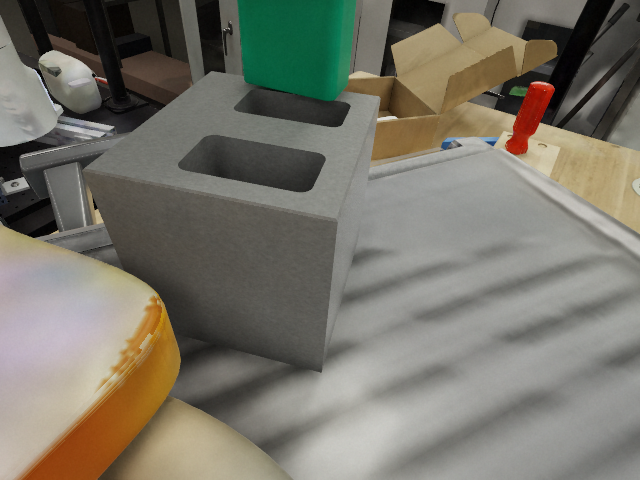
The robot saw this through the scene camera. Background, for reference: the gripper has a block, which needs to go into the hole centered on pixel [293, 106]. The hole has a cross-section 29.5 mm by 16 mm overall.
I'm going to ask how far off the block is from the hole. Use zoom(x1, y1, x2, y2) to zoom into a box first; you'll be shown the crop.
zoom(180, 0, 400, 220)
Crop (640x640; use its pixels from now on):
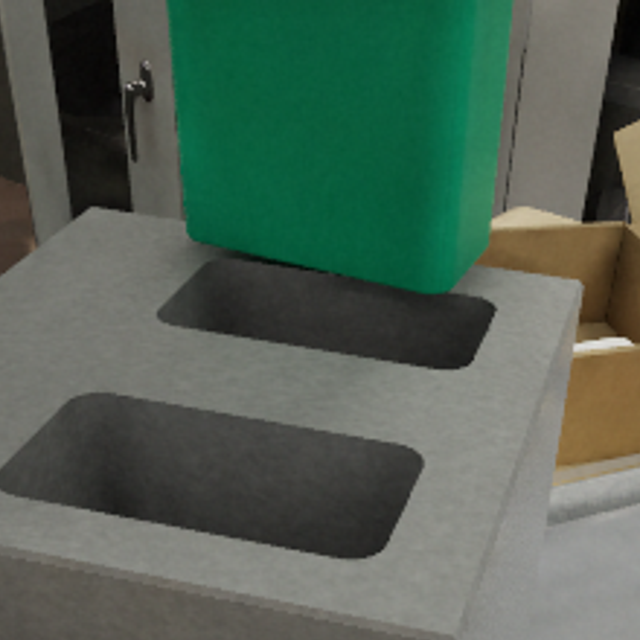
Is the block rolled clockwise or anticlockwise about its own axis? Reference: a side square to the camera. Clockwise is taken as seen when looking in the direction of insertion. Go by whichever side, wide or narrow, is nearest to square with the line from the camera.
Clockwise
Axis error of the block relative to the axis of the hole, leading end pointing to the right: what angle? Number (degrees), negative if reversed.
0
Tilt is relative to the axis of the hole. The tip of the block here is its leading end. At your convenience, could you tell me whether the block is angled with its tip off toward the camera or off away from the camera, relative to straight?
Away
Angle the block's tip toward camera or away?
toward
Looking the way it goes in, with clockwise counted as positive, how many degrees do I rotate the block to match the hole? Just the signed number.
-7
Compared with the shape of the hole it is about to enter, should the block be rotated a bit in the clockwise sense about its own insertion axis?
No
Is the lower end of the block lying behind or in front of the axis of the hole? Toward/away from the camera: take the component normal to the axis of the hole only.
Behind
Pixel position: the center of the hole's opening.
[329, 310]
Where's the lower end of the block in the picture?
[338, 240]
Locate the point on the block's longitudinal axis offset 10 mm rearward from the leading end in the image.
[339, 136]
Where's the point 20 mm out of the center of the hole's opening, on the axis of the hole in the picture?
[331, 73]
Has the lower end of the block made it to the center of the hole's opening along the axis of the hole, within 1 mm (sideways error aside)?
Yes
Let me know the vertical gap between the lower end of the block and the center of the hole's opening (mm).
1
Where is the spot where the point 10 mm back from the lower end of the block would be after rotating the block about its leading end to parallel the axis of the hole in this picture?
[339, 135]
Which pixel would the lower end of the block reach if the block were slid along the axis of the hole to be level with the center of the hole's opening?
[338, 248]
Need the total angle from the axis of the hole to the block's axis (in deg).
2
